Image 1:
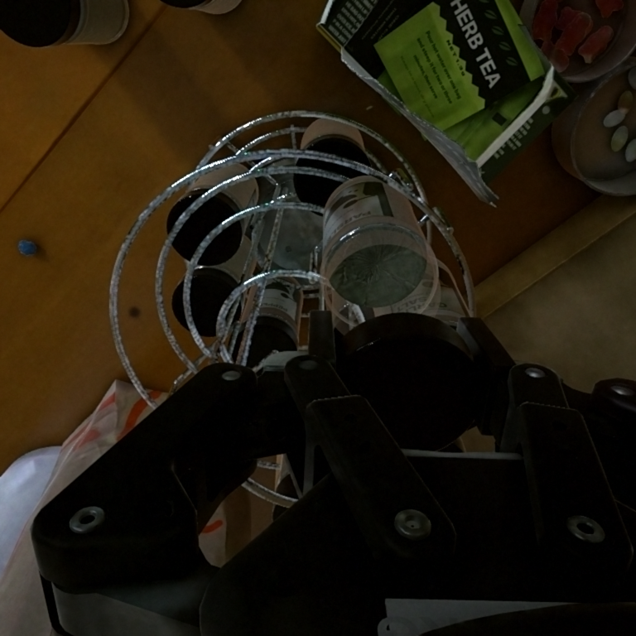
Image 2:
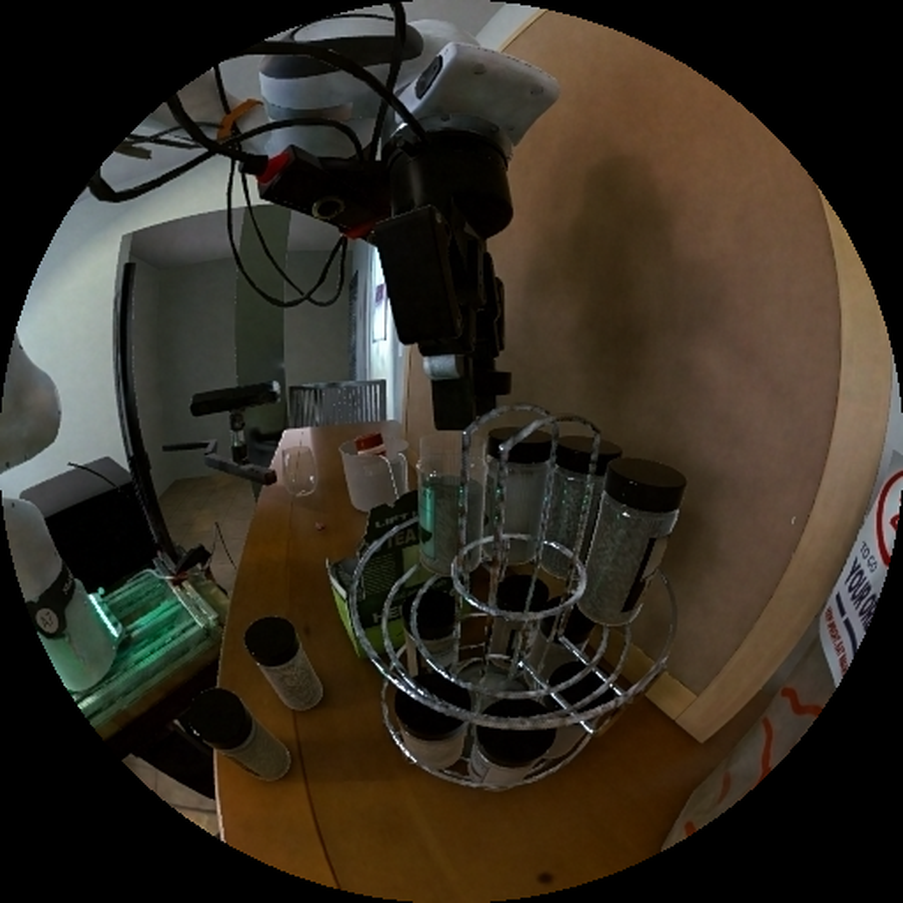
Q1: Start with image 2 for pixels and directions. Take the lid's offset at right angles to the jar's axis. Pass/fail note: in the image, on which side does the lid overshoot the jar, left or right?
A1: Right
